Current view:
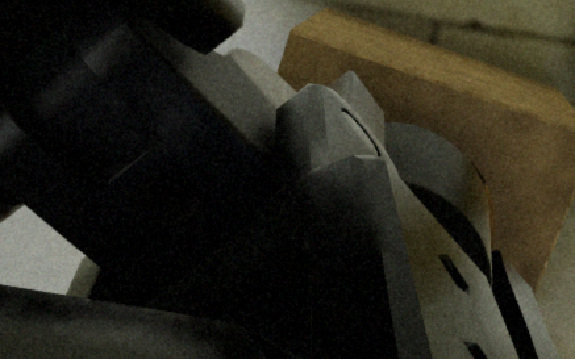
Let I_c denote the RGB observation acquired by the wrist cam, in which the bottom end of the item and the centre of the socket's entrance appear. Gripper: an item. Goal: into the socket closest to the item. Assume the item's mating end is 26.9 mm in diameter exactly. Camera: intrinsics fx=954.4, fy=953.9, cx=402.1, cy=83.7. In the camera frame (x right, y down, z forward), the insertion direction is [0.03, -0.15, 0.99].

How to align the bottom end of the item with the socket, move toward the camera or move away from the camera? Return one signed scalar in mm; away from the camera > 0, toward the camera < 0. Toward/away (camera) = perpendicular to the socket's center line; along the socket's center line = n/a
6.6
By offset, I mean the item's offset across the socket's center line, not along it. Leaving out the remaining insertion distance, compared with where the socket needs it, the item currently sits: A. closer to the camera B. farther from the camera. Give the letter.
A
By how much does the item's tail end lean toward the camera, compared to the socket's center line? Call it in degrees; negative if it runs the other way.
-5
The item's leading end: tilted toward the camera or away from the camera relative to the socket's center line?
toward
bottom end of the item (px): (390, 214)
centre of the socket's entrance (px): (391, 225)
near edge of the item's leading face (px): (405, 120)
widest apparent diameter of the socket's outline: 209 px
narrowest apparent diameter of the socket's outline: 198 px
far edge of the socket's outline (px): (375, 323)
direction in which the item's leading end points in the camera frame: [0.05, -0.23, 0.97]
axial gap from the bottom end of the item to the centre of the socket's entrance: 16.2 mm
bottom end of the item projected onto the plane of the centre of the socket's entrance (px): (395, 184)
